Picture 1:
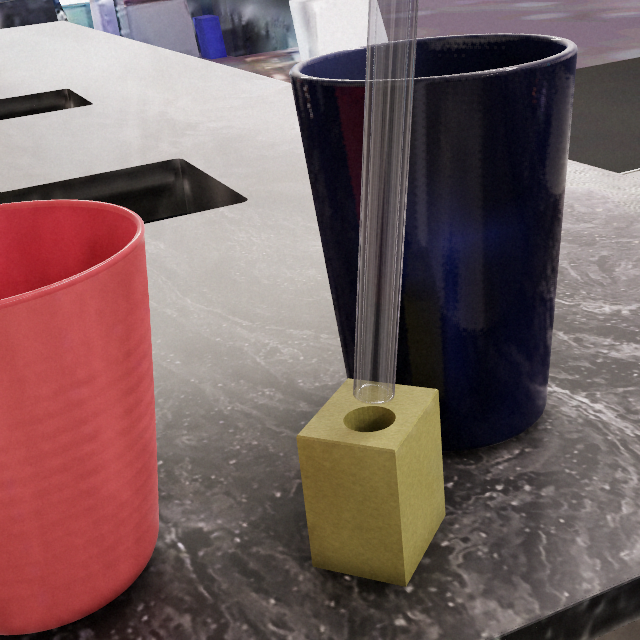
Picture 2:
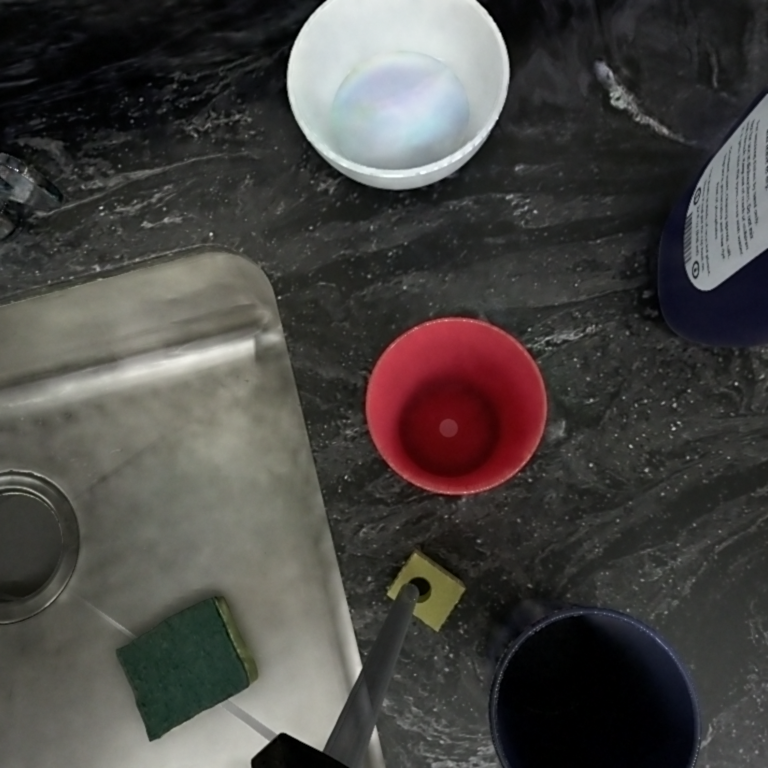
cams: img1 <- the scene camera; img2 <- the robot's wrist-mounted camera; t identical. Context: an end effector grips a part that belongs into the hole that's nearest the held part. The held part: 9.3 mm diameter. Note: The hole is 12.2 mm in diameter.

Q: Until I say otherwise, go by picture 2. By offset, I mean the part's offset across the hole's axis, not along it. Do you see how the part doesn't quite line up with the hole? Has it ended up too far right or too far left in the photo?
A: It's ended up too far left.

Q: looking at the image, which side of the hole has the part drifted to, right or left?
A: left

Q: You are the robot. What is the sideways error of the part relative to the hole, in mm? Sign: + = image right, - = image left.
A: -4.5 mm

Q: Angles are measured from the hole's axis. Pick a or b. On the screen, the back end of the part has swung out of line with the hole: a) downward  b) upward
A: a

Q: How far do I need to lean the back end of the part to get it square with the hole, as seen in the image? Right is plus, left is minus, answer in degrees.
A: 4°

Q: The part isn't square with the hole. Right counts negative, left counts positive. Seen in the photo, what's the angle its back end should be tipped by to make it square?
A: -4°

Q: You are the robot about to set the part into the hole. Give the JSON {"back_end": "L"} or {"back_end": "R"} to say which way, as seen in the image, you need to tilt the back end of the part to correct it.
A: {"back_end": "R"}

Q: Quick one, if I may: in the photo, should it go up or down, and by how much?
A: Up, 0.7 mm

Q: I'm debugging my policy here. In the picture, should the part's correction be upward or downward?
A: Upward
